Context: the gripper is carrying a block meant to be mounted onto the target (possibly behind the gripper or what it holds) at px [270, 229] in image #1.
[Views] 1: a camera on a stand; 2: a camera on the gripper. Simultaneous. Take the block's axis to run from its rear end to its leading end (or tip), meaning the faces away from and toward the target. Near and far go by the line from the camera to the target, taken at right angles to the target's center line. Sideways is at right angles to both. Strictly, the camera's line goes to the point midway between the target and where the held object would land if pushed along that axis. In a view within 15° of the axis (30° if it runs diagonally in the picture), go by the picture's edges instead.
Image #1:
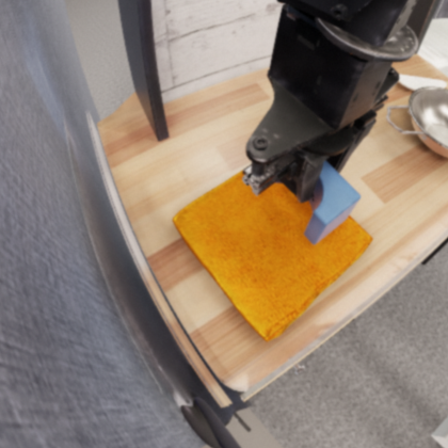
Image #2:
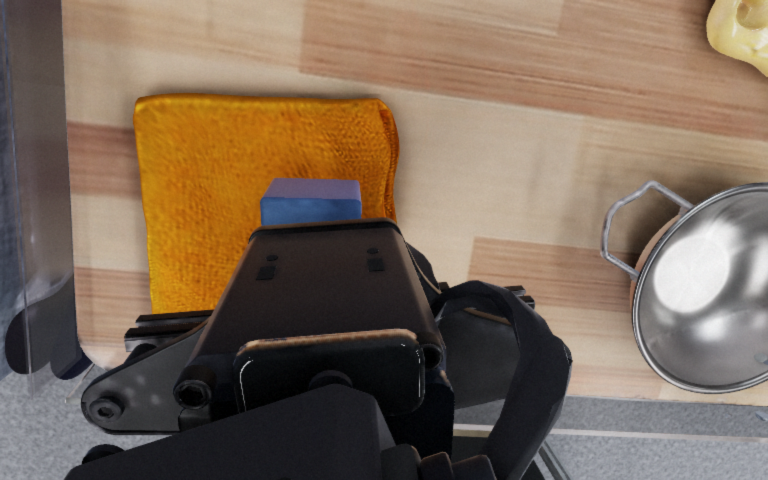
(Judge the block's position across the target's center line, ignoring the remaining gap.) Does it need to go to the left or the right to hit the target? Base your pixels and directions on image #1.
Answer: left
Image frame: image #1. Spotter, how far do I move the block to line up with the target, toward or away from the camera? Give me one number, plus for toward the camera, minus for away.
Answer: +12.0 mm
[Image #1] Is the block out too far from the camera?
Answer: Yes
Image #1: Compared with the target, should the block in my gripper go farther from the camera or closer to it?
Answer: It should go closer to the camera.
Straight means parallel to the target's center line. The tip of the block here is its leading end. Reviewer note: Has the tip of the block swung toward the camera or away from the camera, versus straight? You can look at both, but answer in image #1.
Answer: The tip has swung 3° away from the camera.
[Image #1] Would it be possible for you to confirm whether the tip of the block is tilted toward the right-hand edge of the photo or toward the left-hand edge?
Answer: It is tilted toward the left-hand edge.
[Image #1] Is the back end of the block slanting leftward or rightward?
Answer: It slants rightward.
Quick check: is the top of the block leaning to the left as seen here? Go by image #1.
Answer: No.
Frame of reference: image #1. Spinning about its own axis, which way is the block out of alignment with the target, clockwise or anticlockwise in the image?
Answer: It's out clockwise.
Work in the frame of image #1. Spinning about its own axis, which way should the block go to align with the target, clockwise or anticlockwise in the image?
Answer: It should go anticlockwise.
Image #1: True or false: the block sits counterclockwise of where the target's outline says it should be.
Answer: False.
